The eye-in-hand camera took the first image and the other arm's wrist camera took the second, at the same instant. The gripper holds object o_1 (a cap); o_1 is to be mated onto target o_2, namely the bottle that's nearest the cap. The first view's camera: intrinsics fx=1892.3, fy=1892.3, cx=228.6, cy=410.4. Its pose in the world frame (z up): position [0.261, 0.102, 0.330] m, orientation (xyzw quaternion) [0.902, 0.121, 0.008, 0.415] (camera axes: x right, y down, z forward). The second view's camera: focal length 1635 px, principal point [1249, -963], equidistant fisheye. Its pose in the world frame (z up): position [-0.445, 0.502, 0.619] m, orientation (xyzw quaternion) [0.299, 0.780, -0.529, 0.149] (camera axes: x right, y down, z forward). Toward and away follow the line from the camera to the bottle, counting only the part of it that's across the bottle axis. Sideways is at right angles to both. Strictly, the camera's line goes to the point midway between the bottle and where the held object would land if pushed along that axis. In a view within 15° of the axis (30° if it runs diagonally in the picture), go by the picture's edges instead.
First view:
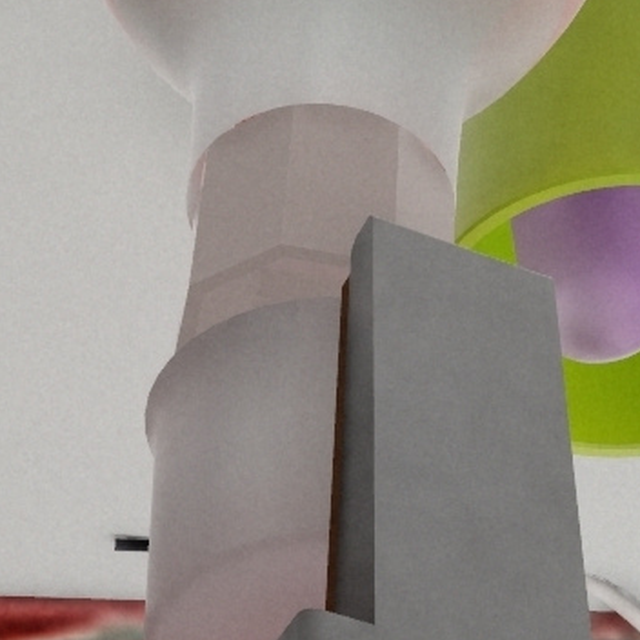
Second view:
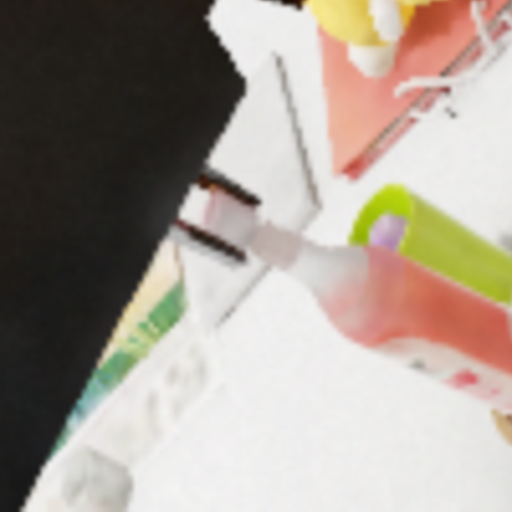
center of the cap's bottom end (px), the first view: [334, 427]
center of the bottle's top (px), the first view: [310, 346]
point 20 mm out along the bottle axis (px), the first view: [295, 529]
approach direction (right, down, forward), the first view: [0.08, -0.75, 0.66]
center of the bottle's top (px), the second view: [262, 237]
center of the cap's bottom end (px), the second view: [245, 232]
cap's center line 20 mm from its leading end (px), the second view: [213, 215]
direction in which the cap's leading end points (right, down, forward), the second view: [0.60, 0.69, 0.40]
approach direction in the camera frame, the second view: [0.55, 0.74, 0.40]
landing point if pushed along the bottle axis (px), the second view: [259, 240]
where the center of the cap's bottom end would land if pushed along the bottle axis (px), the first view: [339, 348]

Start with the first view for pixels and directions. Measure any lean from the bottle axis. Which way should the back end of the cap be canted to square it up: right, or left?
It should be canted left.

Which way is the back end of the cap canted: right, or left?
It's canted right.

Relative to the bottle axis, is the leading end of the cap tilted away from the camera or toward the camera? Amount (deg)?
toward, 1 deg

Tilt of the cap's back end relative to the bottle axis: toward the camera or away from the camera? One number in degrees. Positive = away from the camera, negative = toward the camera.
1

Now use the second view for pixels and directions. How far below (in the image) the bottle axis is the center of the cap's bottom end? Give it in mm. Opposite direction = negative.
1.8

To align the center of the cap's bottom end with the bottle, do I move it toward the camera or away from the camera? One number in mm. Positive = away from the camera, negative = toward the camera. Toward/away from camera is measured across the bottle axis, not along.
-1.7

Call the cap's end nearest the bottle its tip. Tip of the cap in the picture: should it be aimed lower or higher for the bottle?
lower
